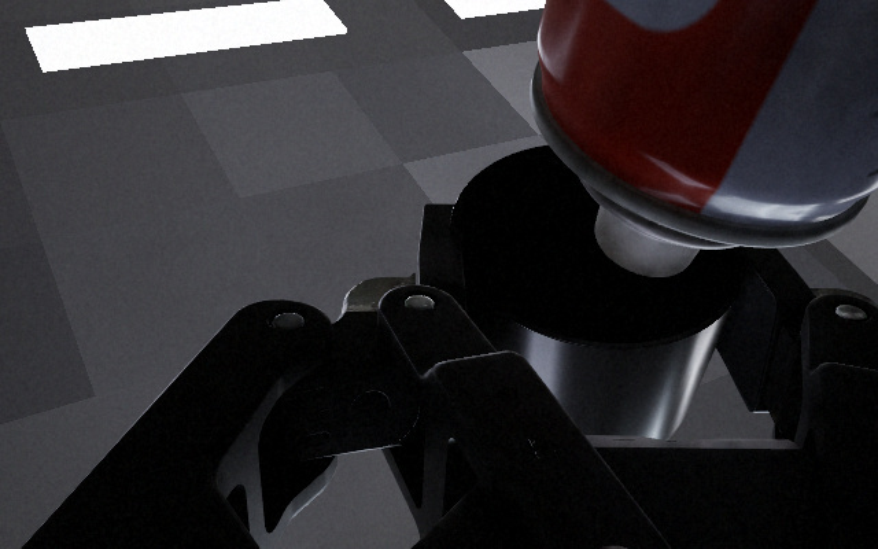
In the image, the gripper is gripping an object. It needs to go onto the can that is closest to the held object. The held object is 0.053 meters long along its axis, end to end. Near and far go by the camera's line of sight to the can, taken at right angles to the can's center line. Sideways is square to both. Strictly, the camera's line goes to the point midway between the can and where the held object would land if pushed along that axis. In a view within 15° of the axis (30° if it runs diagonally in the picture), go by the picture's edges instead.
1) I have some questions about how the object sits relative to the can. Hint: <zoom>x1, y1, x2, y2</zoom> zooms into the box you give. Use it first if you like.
<zoom>360, 50, 780, 470</zoom>
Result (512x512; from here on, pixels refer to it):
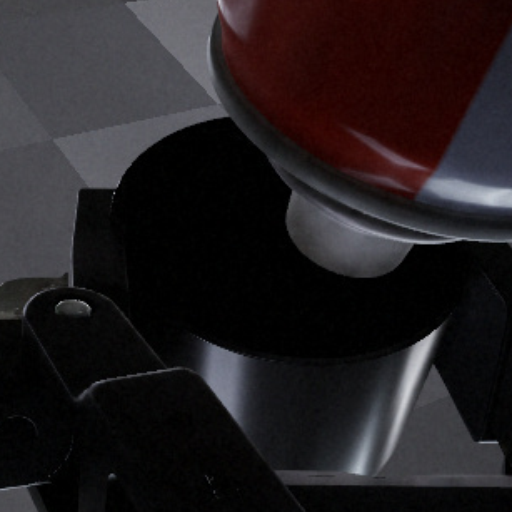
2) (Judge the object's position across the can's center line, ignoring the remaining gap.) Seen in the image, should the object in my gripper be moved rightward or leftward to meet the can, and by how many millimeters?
Rightward, 7.8 mm
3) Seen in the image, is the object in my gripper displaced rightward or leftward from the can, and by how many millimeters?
Leftward, 7.8 mm
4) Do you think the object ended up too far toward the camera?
No
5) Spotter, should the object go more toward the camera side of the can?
Yes
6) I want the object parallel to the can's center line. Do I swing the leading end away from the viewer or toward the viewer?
Away
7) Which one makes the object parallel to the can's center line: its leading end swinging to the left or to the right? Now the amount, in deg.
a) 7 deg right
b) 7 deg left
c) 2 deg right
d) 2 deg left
a
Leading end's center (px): (288, 223)
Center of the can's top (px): (343, 237)
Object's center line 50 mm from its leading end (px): (244, 424)
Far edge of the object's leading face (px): (333, 122)
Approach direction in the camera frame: [0.17, -0.69, -0.70]
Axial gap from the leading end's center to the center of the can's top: 7.3 mm
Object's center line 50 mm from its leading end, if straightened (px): (205, 425)
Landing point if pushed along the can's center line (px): (303, 185)
